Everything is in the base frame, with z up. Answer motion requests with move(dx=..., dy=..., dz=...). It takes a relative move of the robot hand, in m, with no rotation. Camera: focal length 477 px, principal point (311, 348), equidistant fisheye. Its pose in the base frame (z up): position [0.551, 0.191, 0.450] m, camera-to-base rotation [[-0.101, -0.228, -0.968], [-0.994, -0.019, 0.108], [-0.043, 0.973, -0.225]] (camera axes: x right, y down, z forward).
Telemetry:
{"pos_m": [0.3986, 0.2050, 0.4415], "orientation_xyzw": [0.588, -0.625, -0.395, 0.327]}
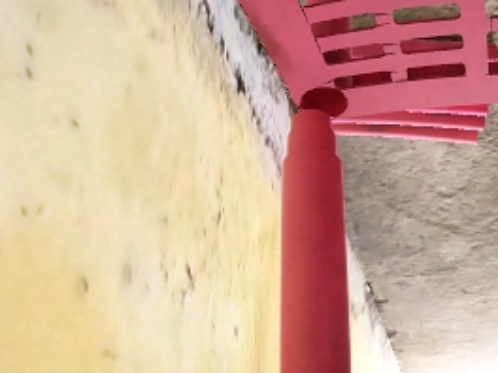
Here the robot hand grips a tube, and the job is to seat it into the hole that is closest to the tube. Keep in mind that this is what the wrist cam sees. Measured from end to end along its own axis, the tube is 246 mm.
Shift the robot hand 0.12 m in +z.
move(dx=0.0000, dy=0.0000, dz=0.1200)
